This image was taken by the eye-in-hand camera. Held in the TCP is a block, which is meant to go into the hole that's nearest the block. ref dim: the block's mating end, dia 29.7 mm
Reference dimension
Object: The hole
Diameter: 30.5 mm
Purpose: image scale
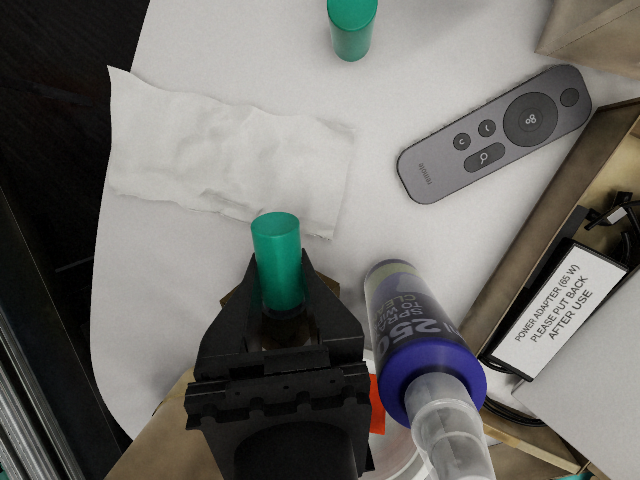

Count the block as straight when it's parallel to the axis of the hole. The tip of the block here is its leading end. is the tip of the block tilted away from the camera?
no
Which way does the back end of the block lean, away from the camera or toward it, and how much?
Away from the camera, 8 degrees.
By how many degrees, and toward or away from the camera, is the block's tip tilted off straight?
8 degrees, toward the camera.
